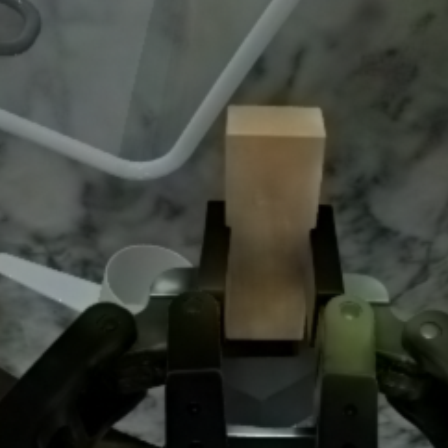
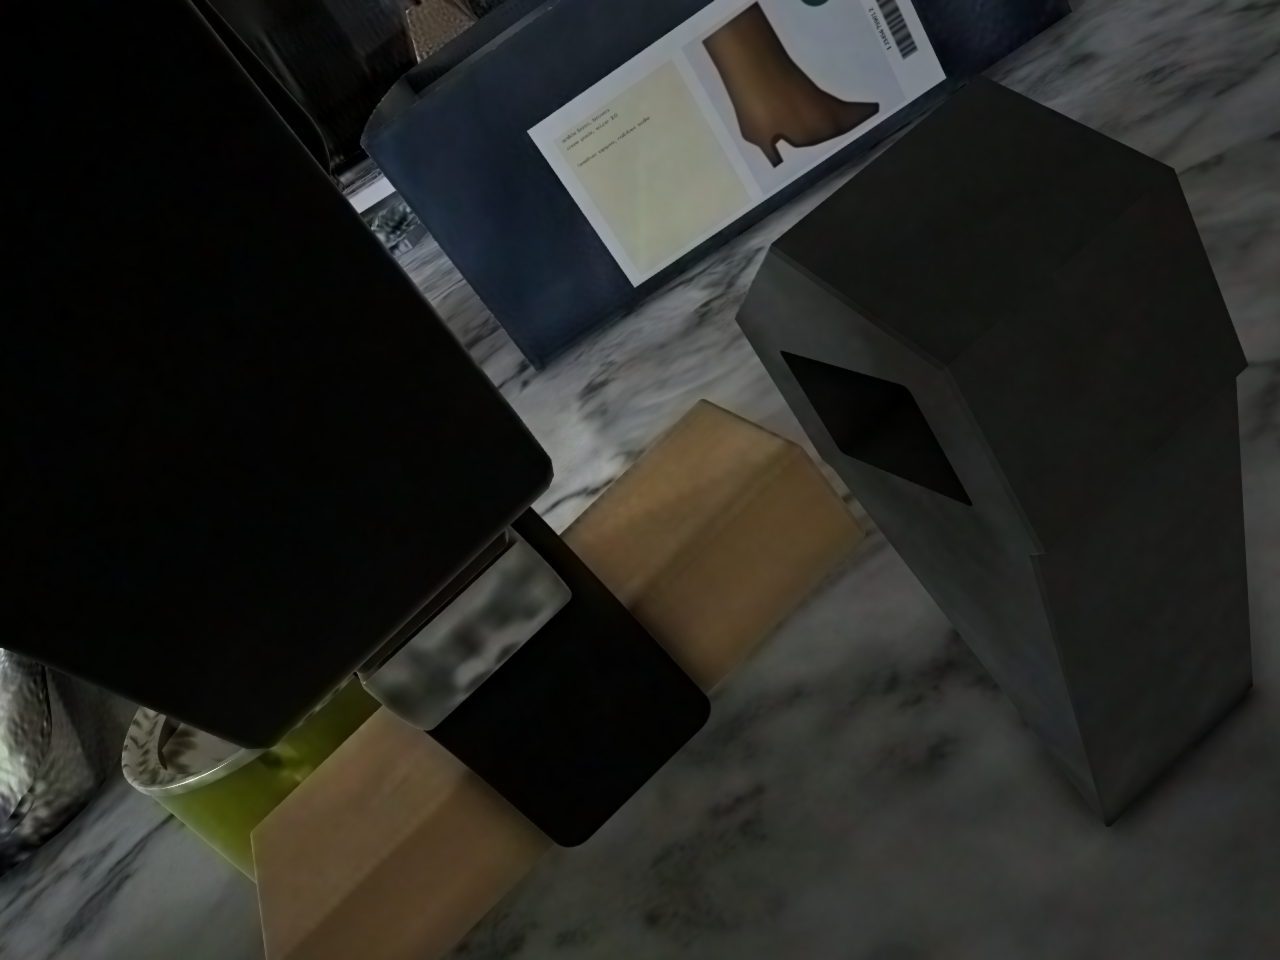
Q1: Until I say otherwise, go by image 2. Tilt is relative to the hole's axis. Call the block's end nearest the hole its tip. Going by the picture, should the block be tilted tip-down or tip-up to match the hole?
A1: tip-down

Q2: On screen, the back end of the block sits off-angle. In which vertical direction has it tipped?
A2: Down

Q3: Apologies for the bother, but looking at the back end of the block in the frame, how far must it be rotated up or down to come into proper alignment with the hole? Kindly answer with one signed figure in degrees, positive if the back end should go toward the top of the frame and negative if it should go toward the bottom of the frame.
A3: +3°

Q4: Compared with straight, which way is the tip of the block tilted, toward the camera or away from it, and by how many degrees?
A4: Toward the camera, 3°

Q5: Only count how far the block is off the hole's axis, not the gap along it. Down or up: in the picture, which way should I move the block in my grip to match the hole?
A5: down

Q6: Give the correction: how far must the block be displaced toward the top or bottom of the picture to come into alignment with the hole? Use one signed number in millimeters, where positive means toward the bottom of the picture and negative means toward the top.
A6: +3.6 mm

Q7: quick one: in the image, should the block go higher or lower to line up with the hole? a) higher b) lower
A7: b
